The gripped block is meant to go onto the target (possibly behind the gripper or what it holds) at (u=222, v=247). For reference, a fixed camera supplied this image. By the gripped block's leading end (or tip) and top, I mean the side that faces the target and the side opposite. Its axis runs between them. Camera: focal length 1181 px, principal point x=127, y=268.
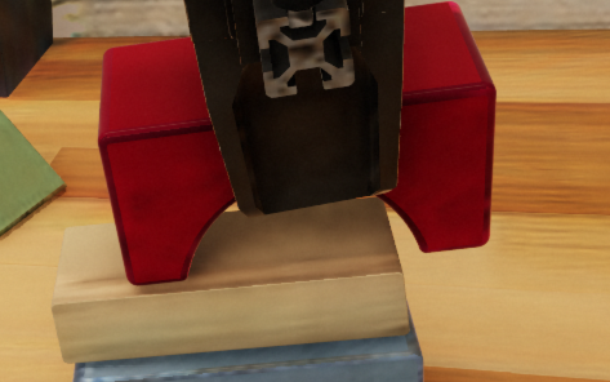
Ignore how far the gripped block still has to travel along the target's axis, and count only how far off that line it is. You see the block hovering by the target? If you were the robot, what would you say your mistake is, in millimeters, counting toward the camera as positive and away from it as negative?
-4.0 mm
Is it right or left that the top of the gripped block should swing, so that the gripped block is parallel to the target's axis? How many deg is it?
1° right
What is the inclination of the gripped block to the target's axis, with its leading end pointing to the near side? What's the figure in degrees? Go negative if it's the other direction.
-6
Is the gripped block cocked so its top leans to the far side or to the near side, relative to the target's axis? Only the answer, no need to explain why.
near side
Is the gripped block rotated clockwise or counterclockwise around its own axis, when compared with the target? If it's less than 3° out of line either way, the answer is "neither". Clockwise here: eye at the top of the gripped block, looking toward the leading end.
neither
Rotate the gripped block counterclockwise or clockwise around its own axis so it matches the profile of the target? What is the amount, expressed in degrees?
1° clockwise
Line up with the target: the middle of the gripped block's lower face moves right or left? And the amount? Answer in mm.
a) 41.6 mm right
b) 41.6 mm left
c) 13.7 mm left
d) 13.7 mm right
c
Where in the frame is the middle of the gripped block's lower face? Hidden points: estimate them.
x=298, y=218
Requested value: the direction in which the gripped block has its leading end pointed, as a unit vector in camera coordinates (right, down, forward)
[0.16, 0.77, 0.62]
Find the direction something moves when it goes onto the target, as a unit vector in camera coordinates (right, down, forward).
[0.14, 0.83, 0.55]
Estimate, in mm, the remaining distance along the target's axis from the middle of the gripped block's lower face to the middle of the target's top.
1.8 mm
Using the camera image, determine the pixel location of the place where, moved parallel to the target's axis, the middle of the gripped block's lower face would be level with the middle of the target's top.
x=298, y=227
